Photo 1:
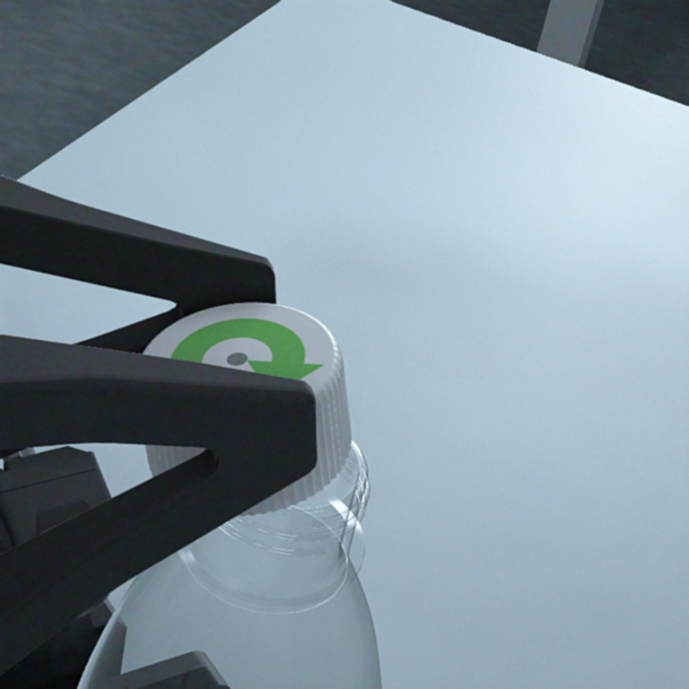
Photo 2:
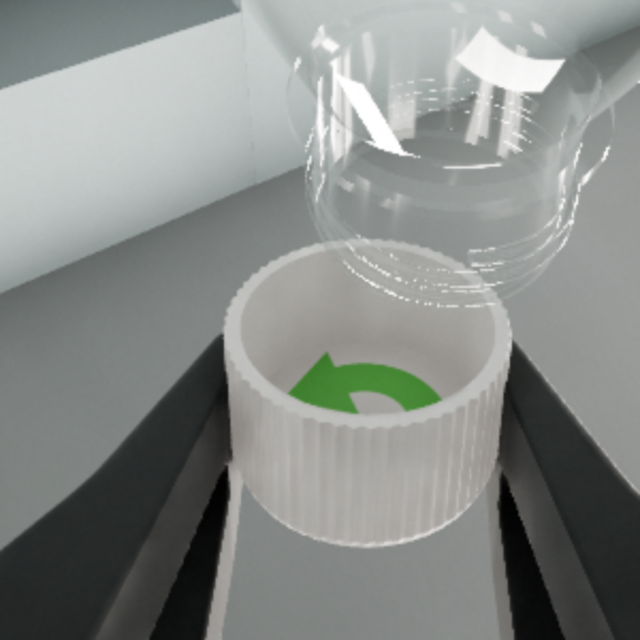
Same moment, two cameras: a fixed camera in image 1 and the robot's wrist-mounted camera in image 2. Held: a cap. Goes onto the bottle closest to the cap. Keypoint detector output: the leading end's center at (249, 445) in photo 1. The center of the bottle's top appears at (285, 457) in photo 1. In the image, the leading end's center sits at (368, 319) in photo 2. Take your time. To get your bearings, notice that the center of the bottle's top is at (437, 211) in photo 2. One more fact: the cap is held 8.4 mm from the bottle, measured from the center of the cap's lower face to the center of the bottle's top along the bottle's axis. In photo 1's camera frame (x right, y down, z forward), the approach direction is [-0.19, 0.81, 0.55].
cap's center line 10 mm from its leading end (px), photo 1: (242, 395)
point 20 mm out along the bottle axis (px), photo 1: (307, 358)
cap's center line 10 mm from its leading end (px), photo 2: (366, 390)
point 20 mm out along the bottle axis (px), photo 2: (426, 320)
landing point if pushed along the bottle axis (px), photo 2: (369, 269)
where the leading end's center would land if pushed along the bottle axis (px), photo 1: (241, 487)
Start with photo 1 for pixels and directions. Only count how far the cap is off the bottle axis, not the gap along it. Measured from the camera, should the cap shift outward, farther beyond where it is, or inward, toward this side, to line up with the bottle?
Outward
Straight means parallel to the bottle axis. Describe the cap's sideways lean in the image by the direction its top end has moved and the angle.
Left, 15°
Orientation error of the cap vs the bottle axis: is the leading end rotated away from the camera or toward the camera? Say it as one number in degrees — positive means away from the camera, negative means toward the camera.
4
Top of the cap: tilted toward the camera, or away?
Toward
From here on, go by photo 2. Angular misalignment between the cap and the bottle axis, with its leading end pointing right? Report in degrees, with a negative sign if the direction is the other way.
-1
